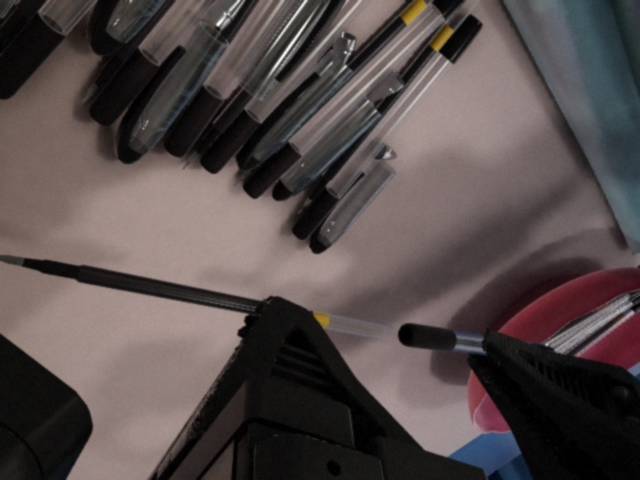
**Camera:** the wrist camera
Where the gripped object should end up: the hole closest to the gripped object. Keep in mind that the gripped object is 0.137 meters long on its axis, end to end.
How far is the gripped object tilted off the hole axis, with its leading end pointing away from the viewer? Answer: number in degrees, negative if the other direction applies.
-5
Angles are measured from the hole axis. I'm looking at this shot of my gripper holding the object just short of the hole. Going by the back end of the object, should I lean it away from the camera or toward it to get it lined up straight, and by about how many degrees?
Toward the camera, 5°
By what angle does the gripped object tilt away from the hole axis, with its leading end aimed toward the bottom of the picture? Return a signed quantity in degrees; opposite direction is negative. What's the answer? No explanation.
1
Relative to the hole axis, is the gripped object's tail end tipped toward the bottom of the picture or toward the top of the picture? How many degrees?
Up, 1 degree
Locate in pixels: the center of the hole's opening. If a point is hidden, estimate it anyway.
[405, 334]
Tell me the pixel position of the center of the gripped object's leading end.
[390, 333]
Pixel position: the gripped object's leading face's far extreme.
[385, 332]
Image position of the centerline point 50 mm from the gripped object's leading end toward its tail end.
[279, 312]
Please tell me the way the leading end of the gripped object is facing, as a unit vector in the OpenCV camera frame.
[0.81, 0.24, 0.54]
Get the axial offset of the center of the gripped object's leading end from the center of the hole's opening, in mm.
8.7 mm
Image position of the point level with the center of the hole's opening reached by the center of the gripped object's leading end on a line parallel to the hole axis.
[405, 336]
